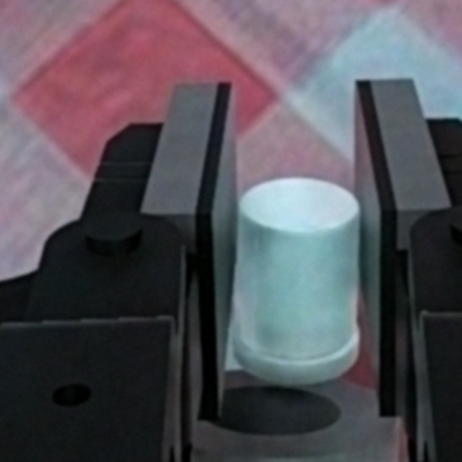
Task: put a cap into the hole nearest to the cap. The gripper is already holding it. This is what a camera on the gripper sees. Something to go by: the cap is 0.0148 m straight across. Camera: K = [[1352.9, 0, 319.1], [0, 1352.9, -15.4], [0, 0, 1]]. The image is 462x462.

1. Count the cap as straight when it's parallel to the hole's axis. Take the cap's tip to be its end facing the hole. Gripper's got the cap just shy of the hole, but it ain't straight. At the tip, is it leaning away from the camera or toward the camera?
Away
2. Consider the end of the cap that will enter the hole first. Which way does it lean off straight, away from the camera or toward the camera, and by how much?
Away from the camera, 16°
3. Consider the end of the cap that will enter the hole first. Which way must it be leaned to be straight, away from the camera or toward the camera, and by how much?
Toward the camera, 16°
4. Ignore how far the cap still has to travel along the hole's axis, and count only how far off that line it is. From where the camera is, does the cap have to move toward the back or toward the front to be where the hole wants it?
front
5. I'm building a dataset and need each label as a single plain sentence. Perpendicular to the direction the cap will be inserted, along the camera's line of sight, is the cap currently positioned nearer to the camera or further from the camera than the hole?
It is positioned further from the camera.
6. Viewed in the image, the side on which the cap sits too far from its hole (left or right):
Right
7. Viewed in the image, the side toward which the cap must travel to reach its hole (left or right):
Left
